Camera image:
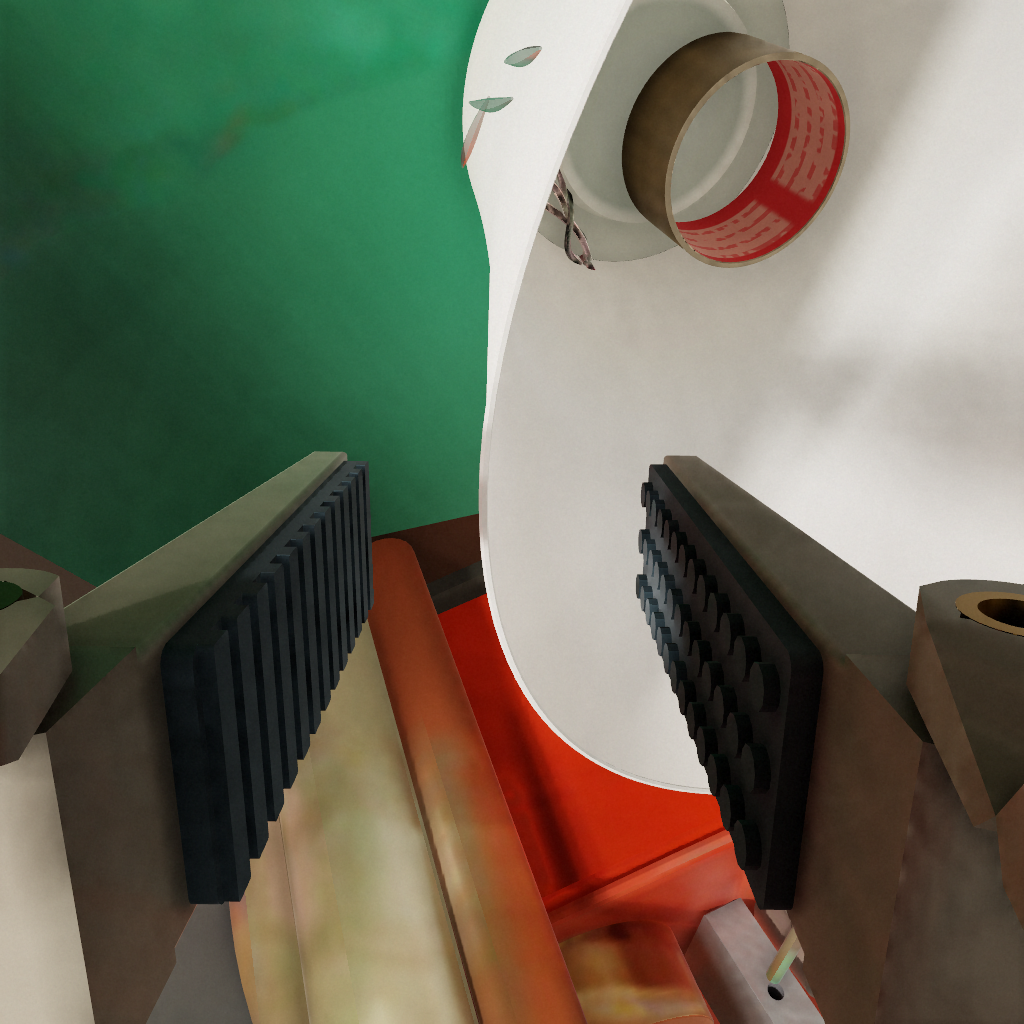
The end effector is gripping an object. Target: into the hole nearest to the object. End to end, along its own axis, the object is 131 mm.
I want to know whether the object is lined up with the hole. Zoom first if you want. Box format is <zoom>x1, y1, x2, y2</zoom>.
<zoom>730, 924, 830, 1024</zoom>
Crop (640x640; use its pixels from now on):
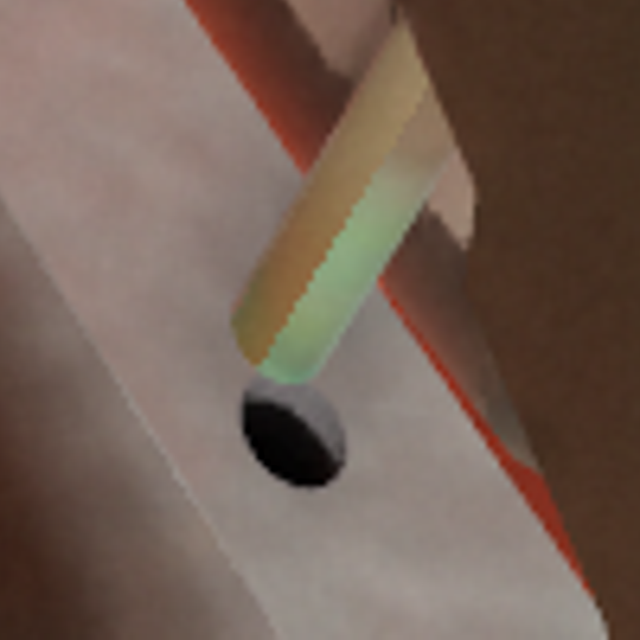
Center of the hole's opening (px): [293, 431]
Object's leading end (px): [277, 334]
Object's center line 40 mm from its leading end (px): [411, 111]
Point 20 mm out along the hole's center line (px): [370, 320]
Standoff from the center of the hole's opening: 7.2 mm
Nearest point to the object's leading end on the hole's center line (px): [320, 392]
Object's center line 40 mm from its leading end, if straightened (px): [437, 95]
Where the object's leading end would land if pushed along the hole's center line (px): [250, 374]
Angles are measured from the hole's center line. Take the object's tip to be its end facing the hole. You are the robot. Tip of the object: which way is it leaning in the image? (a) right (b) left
a
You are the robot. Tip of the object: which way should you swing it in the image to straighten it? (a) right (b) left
b
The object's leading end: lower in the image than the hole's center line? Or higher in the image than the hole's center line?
Higher
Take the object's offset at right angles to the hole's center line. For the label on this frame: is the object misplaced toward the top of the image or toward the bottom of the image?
Top
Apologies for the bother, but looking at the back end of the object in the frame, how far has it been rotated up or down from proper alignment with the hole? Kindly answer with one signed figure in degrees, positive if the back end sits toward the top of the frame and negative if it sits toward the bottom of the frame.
-2°
